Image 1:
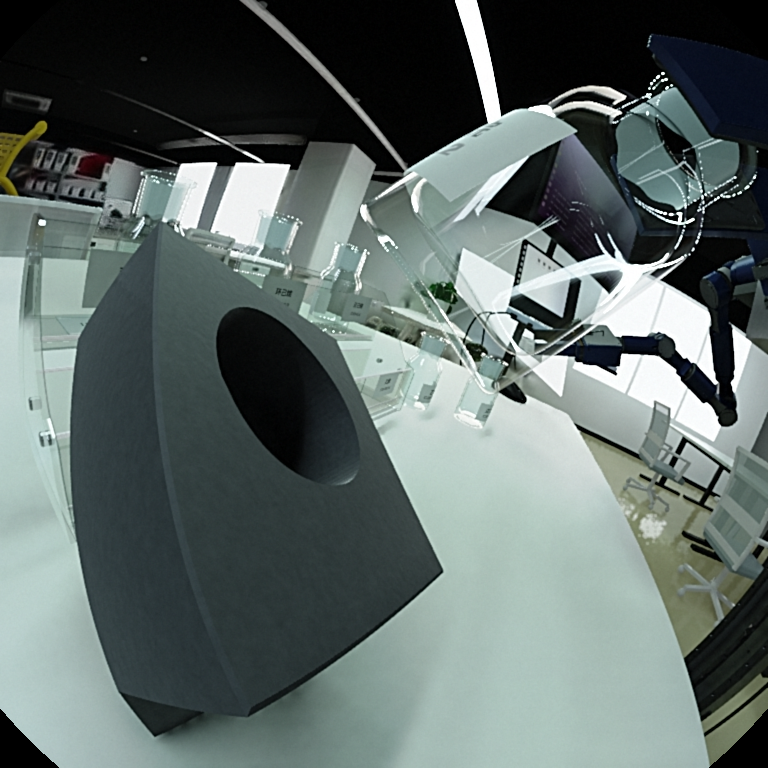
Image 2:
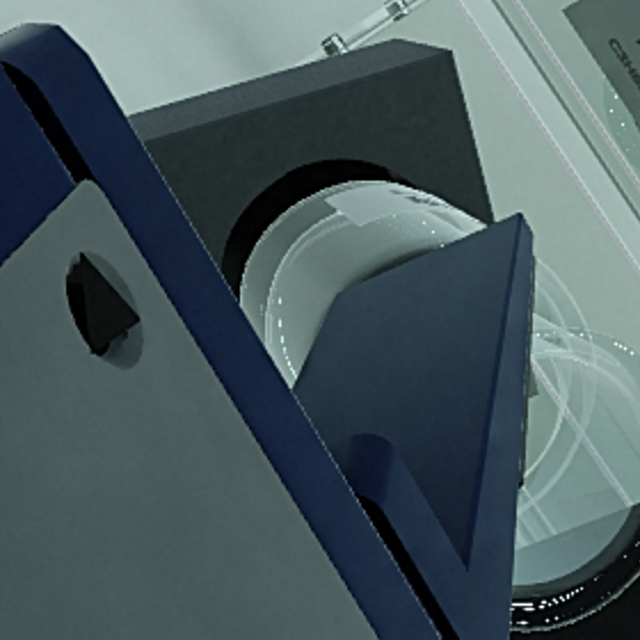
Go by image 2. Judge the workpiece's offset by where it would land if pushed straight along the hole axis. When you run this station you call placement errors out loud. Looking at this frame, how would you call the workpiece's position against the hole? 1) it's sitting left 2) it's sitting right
1

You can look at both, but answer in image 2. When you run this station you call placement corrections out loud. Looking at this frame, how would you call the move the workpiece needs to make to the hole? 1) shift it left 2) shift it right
2

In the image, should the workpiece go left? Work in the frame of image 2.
No

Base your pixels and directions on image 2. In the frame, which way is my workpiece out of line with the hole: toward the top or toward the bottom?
top

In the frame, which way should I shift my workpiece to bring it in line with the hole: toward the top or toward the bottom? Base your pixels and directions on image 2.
bottom
